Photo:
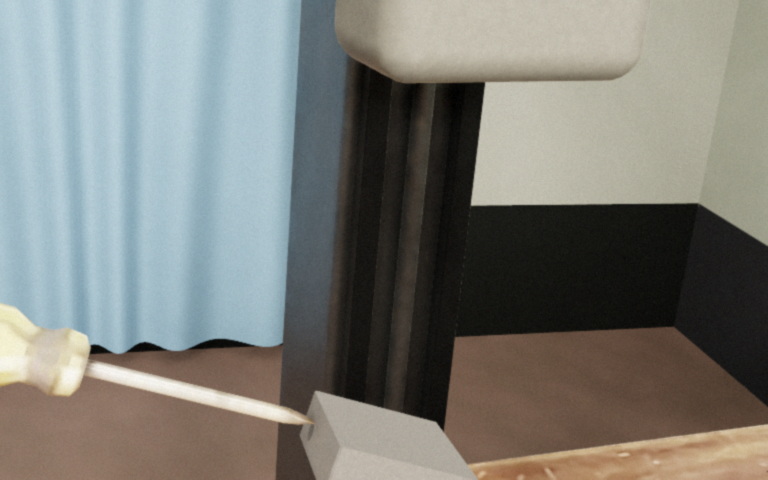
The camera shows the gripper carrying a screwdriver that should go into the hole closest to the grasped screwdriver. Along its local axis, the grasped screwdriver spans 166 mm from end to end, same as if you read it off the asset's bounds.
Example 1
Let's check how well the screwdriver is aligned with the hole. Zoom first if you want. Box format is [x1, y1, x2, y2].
[230, 370, 340, 480]
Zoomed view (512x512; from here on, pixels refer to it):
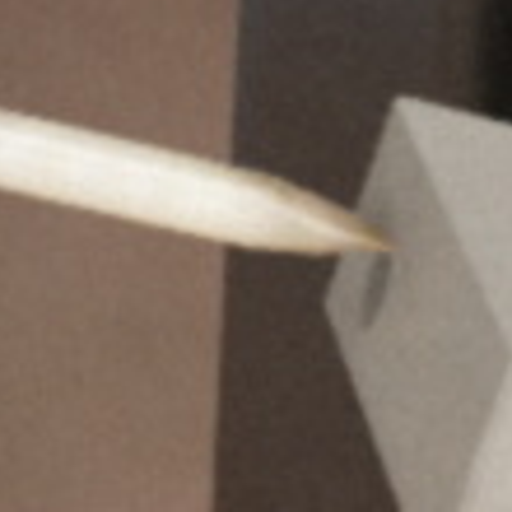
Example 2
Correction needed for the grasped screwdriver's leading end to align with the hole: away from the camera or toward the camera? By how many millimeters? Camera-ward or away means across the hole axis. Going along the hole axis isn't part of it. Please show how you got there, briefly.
Leading end at (388, 242), hole at (375, 288)
Gap along the axis ≈ 0.8 mm
Pushed straight in, it lands at (400, 245)
Its miss has a component of 13.3 px toward the camera
Scale that way ≈ 3.79 px/mm
Offset = 13.3 / 3.79 = 3.5 mm
Final answer: Away, 3.5 mm
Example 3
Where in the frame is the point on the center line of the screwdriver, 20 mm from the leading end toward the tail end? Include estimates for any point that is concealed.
(95, 171)
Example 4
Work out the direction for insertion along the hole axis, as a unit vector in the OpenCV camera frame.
[0.92, 0.28, 0.27]
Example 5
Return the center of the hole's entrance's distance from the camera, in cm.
32.6 cm
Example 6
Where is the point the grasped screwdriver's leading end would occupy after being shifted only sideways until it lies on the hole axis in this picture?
(363, 285)
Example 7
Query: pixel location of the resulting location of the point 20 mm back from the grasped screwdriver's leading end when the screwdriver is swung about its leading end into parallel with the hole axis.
(97, 168)
